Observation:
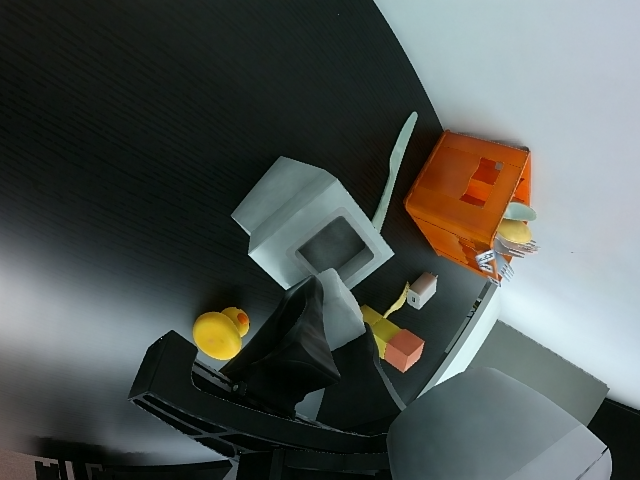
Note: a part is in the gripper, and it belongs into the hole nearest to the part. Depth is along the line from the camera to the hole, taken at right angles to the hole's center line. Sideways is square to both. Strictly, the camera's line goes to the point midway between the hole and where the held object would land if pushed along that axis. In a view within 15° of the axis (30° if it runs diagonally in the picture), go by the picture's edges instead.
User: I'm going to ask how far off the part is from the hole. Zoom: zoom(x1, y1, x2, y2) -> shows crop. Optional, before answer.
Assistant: zoom(210, 180, 430, 400)
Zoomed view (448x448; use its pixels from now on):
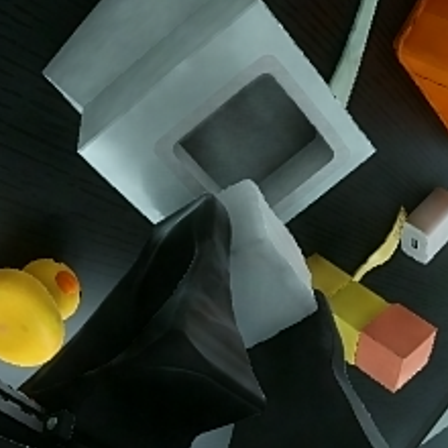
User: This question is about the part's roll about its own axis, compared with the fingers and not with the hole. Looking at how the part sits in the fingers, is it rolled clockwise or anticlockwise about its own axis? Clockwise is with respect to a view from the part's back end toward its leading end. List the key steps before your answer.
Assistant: Across its leading end, its midline runs from [181, 266] to [277, 213]
Square in the fingers, that would run from [187, 271] to [272, 207]
So it's rolled about 9° clockwise
=> Clockwise
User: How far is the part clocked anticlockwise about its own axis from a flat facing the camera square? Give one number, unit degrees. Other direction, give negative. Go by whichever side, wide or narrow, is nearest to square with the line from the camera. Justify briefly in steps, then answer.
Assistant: Across its leading end, its midline runs from [181, 266] to [277, 213]
Square to the camera, that would run from [173, 251] to [283, 228]
So it's rolled about 21° anticlockwise
=> 21
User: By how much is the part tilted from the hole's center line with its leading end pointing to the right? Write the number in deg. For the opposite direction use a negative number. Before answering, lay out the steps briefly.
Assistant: Leading end at [228, 240]
20 mm back along its center line: [238, 284]
If it were straight, that would be at [242, 281]
The difference has a component of 5.4 px to the left
At about 3.78 px/mm, that's 5.4 / 3.78 = 1.4 mm
Its back end leans asin(1.4 / 20) = 4° that way, so its leading end points to the right
=> 4
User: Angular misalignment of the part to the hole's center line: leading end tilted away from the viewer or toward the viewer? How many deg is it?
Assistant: 1° toward
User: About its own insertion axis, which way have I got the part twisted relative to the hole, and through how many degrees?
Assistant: Clockwise, through 7 degrees.
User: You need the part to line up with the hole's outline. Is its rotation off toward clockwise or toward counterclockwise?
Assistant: It's off toward clockwise.
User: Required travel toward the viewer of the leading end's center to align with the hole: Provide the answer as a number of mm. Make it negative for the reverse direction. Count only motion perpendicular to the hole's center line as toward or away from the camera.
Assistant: 18.8
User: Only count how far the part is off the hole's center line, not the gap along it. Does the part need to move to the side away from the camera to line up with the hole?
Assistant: No
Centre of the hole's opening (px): [256, 152]
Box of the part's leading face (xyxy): [149, 172, 302, 299]
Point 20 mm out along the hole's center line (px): [273, 185]
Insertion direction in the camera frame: [-0.18, -0.37, 0.91]
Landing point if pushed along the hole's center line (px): [223, 225]
